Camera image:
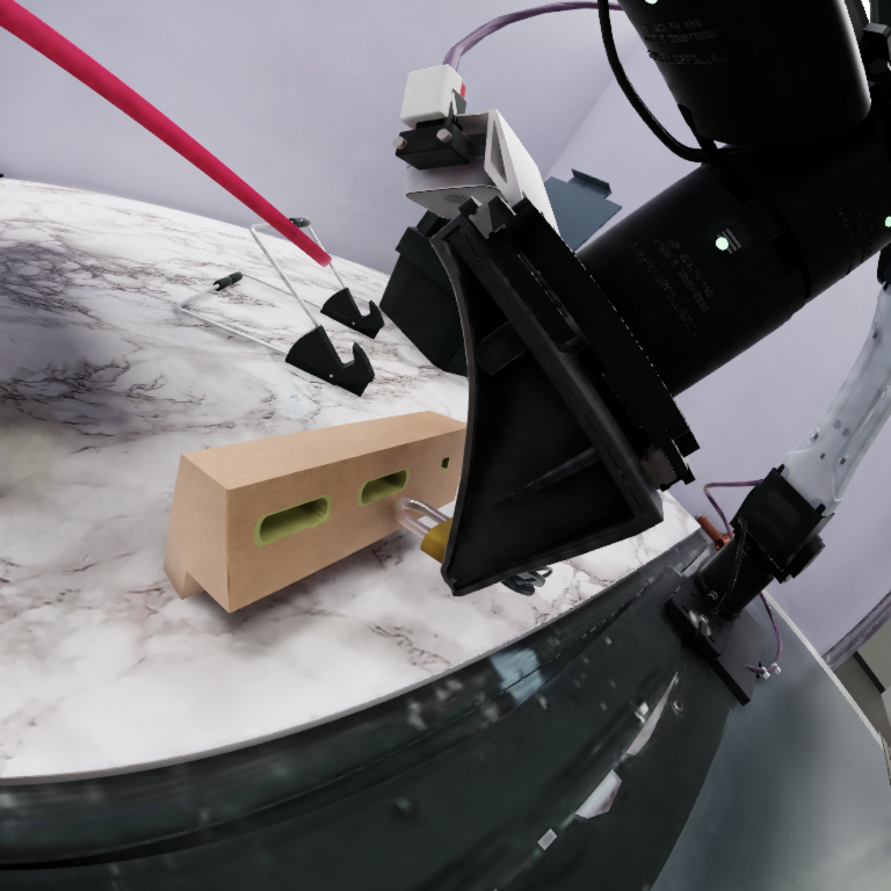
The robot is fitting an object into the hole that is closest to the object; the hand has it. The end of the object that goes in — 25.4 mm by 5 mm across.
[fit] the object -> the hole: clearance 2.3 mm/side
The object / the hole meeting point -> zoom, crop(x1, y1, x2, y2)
crop(260, 390, 590, 720)
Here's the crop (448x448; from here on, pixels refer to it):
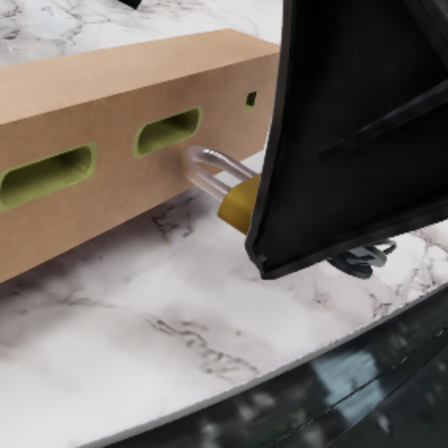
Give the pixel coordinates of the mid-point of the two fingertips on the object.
[272, 202]
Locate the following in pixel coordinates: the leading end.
[183, 149]
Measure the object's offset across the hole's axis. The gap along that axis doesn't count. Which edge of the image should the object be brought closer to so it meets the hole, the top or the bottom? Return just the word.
top
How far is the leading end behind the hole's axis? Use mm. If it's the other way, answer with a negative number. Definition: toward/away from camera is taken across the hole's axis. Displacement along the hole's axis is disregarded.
+12
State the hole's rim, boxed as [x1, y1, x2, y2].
[137, 108, 198, 154]
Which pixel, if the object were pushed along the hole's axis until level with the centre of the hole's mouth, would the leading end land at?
[182, 149]
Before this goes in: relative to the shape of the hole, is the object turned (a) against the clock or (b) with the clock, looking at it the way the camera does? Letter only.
b
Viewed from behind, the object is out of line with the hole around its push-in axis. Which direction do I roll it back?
Counterclockwise
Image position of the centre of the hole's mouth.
[169, 130]
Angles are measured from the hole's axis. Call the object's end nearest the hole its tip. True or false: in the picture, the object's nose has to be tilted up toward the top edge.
False
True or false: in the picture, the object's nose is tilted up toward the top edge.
True
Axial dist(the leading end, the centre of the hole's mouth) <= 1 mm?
Yes
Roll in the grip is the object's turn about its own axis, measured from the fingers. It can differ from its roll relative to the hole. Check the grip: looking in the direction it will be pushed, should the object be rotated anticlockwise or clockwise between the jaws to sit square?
It should be rotated anticlockwise between the jaws.
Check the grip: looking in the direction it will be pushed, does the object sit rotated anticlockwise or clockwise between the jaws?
It sits rotated clockwise between the jaws.
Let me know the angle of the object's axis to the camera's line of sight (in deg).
69 degrees
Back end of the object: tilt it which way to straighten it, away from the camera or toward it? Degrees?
Toward the camera, 8°
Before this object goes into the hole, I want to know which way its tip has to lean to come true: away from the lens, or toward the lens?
Away from the lens
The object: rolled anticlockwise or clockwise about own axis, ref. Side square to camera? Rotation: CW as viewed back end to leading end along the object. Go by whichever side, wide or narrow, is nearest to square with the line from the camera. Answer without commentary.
Anticlockwise
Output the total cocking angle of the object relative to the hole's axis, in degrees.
10 degrees
